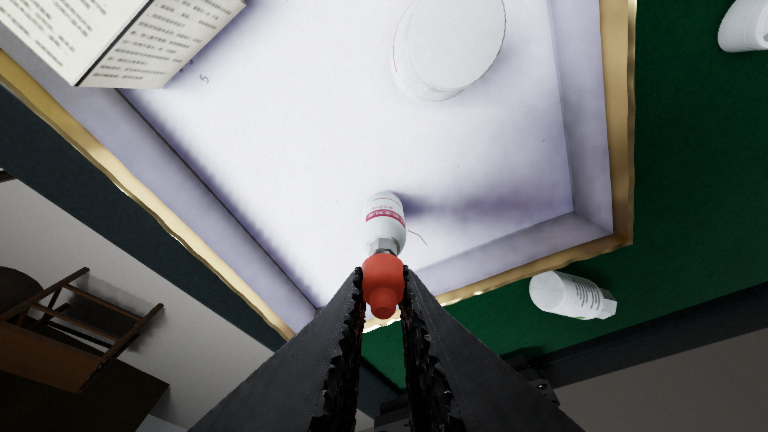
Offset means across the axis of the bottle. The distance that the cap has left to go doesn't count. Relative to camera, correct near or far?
Far
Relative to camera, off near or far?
Near
